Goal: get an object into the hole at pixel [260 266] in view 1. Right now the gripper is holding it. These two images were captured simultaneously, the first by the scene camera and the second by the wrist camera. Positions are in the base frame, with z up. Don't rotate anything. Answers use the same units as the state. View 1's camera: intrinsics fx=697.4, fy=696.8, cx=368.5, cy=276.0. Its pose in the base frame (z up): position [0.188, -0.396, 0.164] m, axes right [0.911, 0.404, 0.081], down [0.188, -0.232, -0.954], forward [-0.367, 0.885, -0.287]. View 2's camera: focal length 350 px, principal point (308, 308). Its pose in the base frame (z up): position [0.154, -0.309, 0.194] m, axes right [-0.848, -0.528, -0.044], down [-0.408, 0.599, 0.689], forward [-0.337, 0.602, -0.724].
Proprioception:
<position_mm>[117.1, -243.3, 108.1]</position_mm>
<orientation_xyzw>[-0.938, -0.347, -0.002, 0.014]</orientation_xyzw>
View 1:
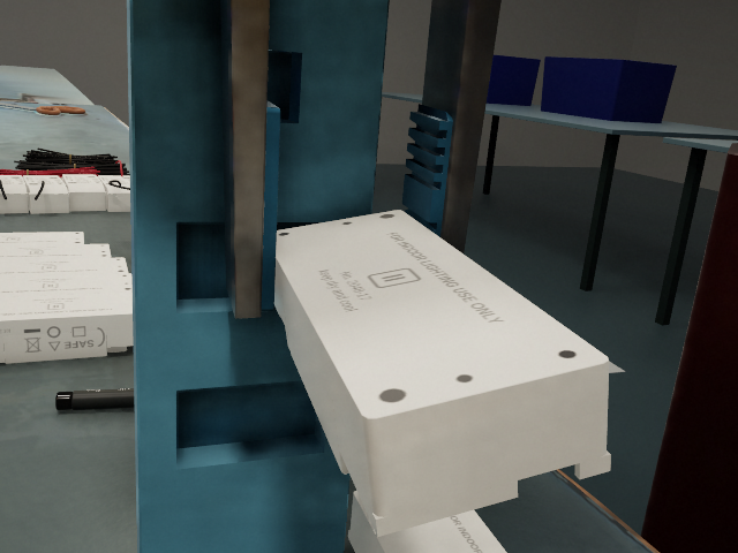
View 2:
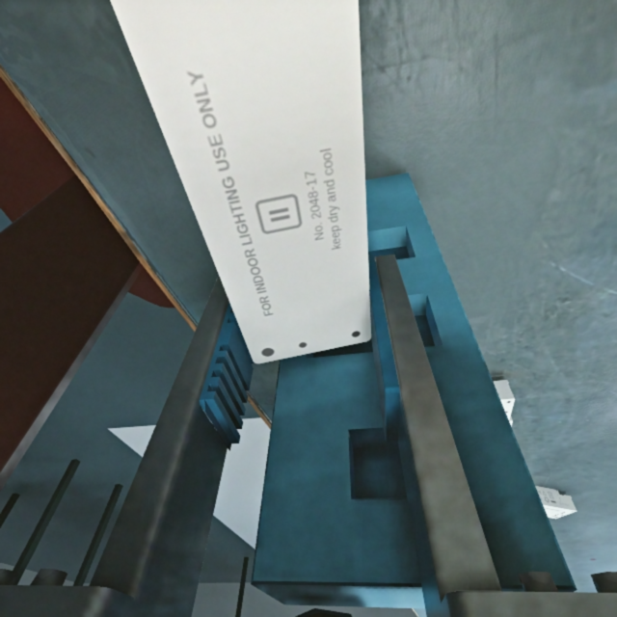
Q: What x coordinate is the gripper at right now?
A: 117.1 mm

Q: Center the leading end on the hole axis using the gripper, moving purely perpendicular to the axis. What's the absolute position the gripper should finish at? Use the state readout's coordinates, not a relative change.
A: [102.8, -256.9, 104.1]
